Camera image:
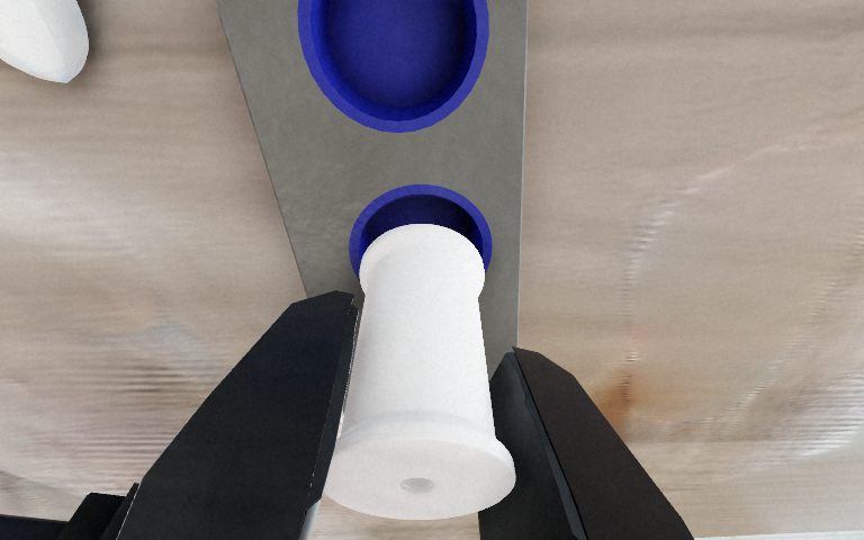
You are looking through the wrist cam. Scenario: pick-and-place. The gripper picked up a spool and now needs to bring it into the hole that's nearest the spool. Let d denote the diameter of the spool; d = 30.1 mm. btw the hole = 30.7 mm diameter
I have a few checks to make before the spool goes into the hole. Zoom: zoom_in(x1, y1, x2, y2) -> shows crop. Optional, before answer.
zoom_in(220, 130, 630, 540)
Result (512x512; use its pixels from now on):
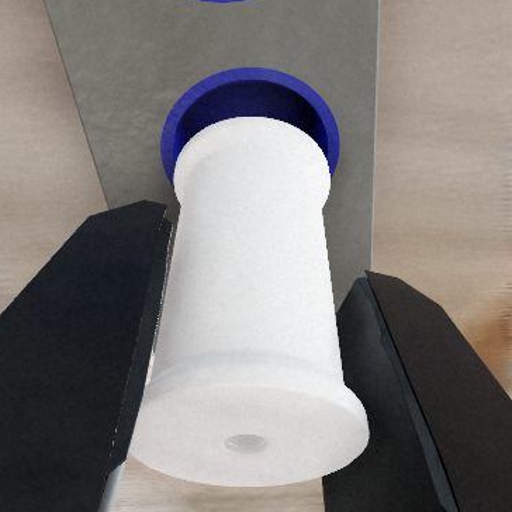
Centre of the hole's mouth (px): (250, 153)
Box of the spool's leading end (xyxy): [175, 116, 329, 231]
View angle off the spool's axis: 41°
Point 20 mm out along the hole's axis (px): (254, 212)
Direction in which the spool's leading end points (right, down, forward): [0.00, -0.65, 0.76]
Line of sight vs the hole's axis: 29°
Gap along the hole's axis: 3.5 mm
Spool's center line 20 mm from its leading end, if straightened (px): (256, 245)
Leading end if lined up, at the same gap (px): (251, 162)
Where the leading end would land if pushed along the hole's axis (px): (251, 170)
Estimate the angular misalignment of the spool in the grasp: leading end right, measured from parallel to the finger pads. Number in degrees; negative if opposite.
-1
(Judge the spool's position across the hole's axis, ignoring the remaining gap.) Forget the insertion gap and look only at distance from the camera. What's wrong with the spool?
Too far from the camera.
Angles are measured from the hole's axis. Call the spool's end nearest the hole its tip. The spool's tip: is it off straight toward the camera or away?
Toward, by 9°.
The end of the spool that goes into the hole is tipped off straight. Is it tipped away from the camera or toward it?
toward
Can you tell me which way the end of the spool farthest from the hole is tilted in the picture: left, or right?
Left
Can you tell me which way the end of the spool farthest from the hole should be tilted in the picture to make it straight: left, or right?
Right
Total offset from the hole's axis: 4.0 mm
